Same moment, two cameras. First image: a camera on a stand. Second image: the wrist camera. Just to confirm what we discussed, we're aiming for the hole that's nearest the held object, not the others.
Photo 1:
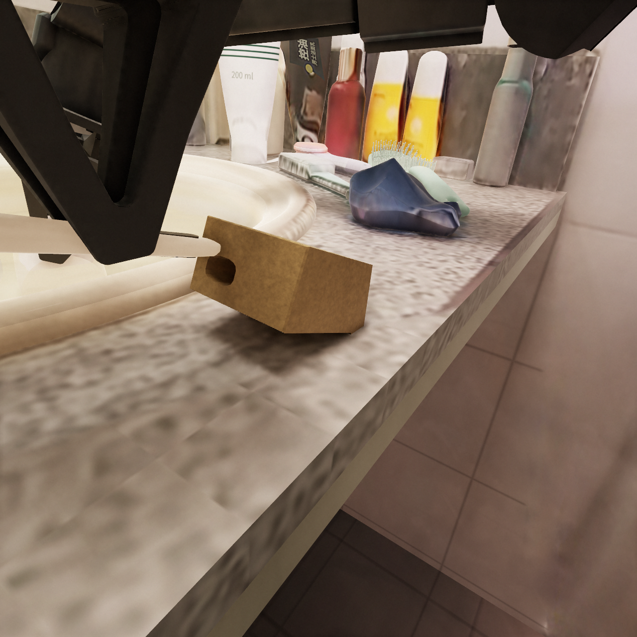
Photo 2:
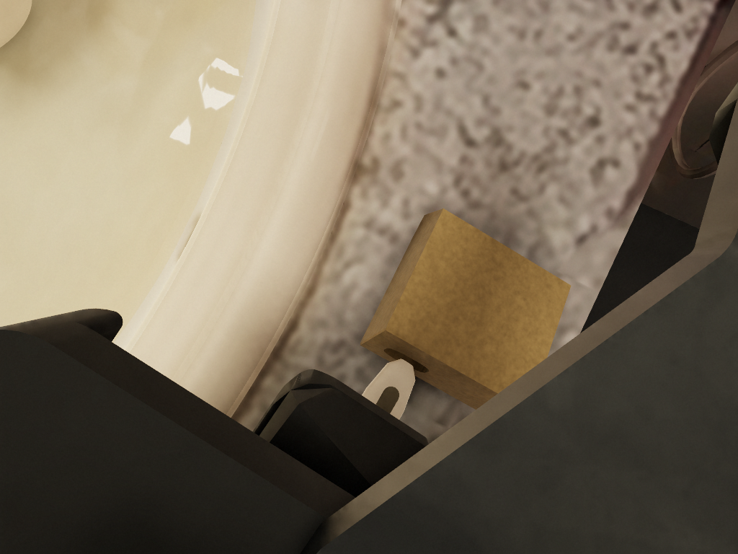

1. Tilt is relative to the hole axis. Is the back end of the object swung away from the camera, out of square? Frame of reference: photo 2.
Yes
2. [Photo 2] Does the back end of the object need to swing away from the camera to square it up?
No
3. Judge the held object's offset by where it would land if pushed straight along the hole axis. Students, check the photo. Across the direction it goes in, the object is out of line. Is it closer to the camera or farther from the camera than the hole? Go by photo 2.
Closer
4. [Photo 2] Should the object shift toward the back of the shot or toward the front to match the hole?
Toward the back
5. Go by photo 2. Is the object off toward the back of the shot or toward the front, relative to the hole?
Toward the front
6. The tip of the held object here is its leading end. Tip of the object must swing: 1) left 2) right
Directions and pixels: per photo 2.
1
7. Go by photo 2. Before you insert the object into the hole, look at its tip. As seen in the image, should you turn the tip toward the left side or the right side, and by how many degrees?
The left side, 6 degrees
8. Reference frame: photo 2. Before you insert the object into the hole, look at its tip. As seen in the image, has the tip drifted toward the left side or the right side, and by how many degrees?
The right side, 6 degrees
